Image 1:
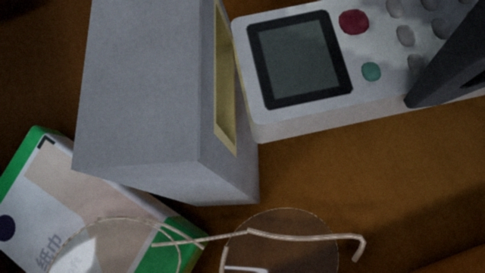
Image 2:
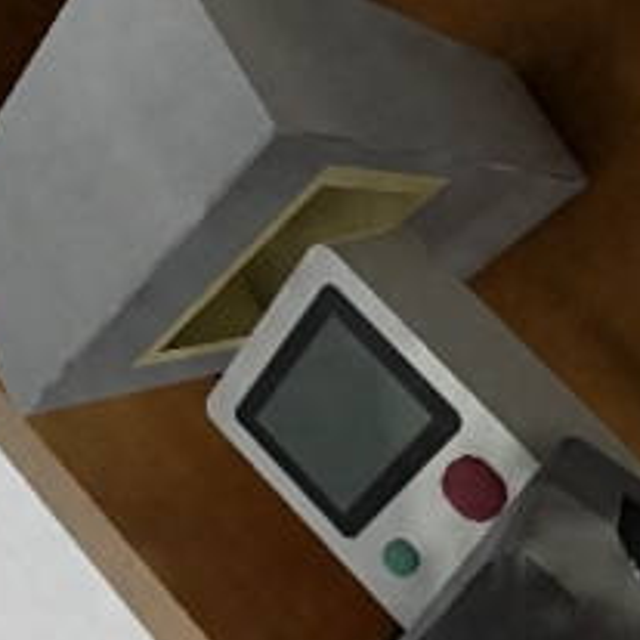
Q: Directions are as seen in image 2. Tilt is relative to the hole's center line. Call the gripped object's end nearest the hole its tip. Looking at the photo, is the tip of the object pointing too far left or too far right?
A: It's pointing too far left.
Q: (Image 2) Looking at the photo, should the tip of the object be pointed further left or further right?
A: It should be pointed further right.
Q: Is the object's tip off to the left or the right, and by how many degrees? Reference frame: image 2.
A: The left, 13.1°
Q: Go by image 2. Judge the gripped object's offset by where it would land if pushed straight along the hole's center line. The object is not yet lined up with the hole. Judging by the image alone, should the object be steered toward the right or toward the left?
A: Toward the right
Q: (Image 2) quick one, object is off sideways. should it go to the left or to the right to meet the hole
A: to the right
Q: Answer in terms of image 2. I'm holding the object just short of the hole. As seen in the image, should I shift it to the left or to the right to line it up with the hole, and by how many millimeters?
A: To the right, 2.4 mm
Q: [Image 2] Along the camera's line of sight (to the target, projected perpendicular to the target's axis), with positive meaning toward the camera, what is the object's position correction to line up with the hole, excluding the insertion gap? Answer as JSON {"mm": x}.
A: {"mm": 2.2}
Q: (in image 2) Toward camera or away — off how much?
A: 2.2 mm away from the camera.
